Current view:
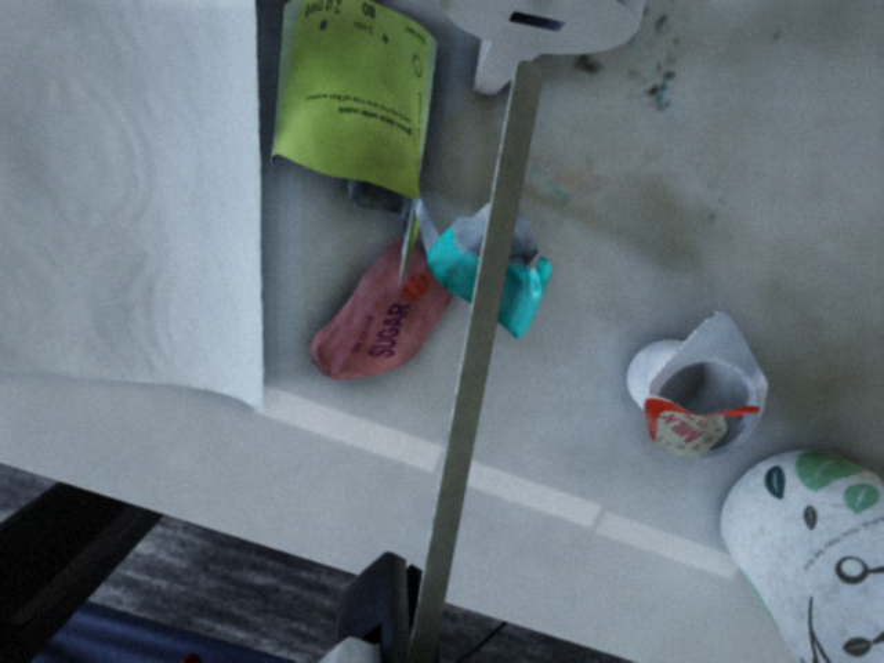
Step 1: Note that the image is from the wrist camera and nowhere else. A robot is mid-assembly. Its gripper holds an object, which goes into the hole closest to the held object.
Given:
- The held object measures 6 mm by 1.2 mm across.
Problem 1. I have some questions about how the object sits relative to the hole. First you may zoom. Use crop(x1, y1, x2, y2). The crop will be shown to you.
crop(380, 0, 650, 270)
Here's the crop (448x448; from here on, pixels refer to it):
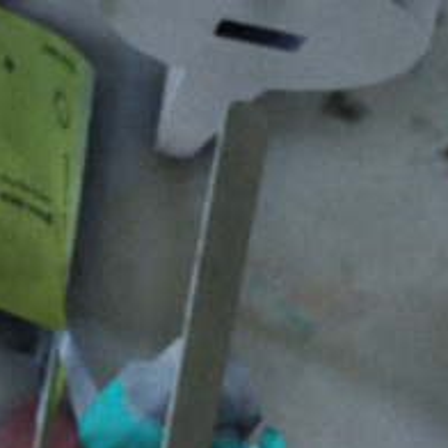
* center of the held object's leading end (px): (249, 104)
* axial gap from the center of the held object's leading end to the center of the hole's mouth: 6 mm
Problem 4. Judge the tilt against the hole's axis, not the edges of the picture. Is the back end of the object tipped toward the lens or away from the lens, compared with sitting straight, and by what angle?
Toward the lens, 10°
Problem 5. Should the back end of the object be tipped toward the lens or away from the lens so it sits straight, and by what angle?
Away from the lens, 10°
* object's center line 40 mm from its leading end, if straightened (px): (185, 432)
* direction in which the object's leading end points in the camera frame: [0.17, -0.98, -0.09]
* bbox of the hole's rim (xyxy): [212, 18, 308, 52]
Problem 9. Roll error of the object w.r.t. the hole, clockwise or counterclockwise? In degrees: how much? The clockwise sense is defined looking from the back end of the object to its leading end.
clockwise, 8 deg
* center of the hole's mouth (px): (259, 36)
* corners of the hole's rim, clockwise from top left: (221, 18), (308, 37), (295, 52), (212, 34)
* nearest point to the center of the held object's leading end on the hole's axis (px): (248, 91)
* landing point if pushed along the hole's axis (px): (259, 52)
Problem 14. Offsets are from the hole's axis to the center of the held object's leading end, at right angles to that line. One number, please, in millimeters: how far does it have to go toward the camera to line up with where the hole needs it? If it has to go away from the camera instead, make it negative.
+5 mm
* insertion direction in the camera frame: [0.16, -0.95, -0.27]
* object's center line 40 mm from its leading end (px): (189, 434)
